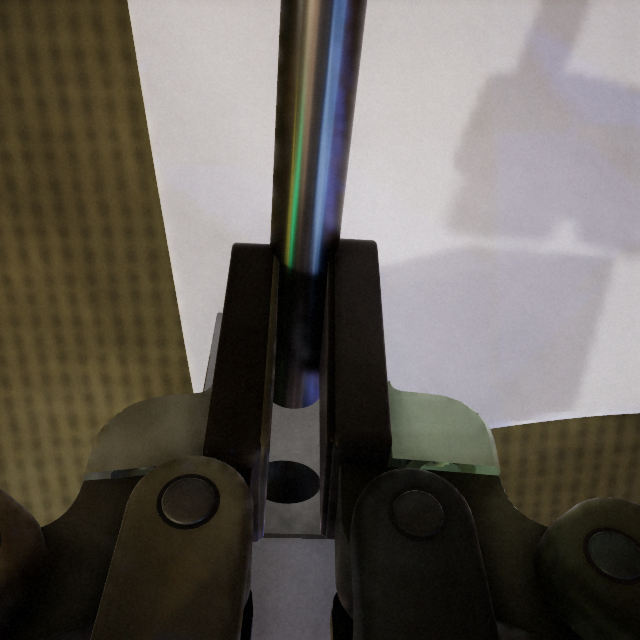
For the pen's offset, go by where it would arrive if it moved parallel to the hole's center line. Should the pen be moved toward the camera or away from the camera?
toward the camera

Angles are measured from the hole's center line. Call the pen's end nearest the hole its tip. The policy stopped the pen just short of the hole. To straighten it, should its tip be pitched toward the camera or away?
Its tip should be pitched toward the camera.
